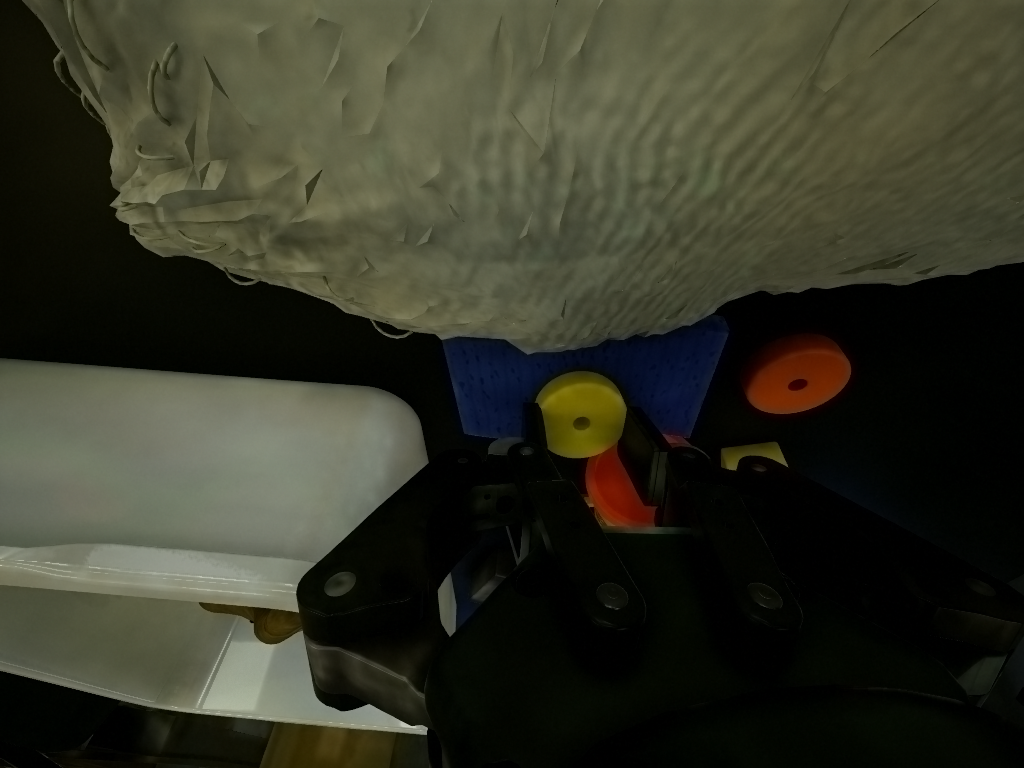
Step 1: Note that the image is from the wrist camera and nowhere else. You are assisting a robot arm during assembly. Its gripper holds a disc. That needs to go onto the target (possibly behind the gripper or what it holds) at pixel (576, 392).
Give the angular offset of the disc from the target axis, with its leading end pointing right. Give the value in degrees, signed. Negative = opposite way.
-7.6
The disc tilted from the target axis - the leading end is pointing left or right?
left
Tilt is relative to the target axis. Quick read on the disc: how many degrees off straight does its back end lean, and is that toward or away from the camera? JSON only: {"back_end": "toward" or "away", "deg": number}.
{"back_end": "toward", "deg": 13.8}
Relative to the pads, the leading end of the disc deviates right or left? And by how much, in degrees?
0.7 degrees left
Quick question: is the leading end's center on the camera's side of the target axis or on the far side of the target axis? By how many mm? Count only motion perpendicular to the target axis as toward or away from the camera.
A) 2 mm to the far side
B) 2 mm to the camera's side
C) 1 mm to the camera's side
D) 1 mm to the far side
A
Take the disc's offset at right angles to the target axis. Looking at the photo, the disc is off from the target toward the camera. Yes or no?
No
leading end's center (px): (577, 408)
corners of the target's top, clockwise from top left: (432, 336), (733, 323), (696, 439), (466, 441)
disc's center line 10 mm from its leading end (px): (581, 422)
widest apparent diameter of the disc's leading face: 89 px
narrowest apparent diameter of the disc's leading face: 72 px
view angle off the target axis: 46.7 degrees
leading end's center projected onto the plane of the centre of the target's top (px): (576, 395)
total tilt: 15.7 degrees
